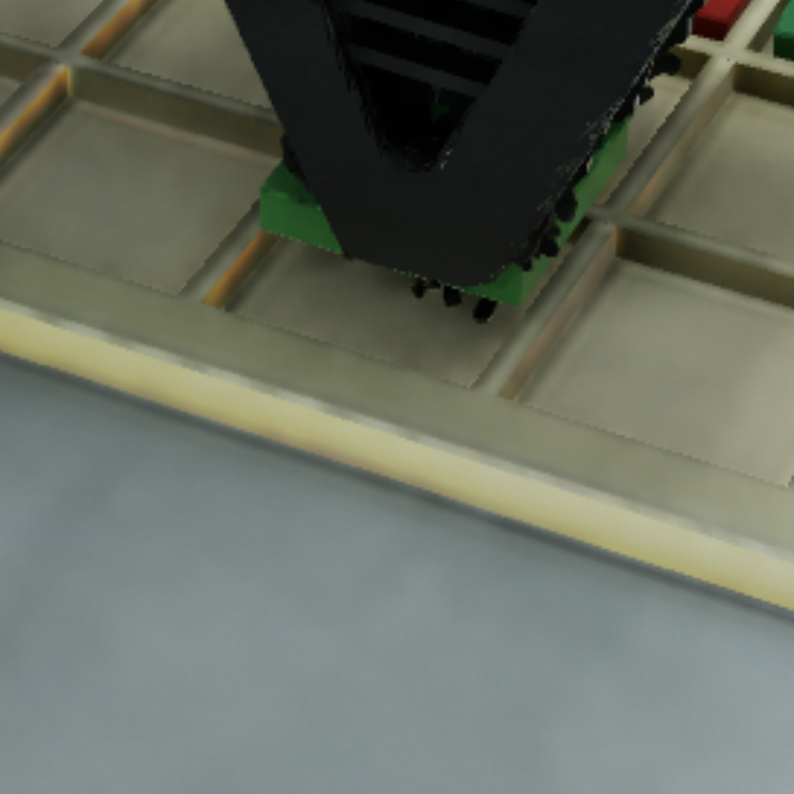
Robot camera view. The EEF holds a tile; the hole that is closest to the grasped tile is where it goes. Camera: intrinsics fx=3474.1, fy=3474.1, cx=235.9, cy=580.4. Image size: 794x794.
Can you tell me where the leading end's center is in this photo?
(445, 191)

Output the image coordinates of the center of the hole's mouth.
(398, 260)

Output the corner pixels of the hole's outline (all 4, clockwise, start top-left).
(332, 143), (597, 219), (471, 389), (195, 303)

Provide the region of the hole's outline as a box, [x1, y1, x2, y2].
[195, 143, 597, 389]

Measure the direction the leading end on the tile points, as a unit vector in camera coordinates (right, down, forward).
[0.00, 0.73, 0.68]

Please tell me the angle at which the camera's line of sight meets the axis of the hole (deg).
52

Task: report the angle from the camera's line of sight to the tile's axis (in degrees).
53

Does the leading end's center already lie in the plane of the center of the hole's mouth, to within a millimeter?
no

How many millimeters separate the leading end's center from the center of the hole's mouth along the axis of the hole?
4.9 mm

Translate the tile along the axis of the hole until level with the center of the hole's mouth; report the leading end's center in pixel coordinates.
(444, 234)

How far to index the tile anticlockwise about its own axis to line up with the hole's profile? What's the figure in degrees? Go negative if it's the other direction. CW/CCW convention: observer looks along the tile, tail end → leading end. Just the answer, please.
-1

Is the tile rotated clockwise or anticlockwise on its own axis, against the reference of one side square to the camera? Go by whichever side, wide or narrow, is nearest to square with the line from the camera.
clockwise

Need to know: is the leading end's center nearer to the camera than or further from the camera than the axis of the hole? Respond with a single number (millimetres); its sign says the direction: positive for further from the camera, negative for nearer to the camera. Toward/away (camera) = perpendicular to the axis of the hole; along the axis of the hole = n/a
4.1

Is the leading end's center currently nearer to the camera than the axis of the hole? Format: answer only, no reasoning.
no

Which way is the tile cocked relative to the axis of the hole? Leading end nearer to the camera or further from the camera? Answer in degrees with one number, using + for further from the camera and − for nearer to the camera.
0
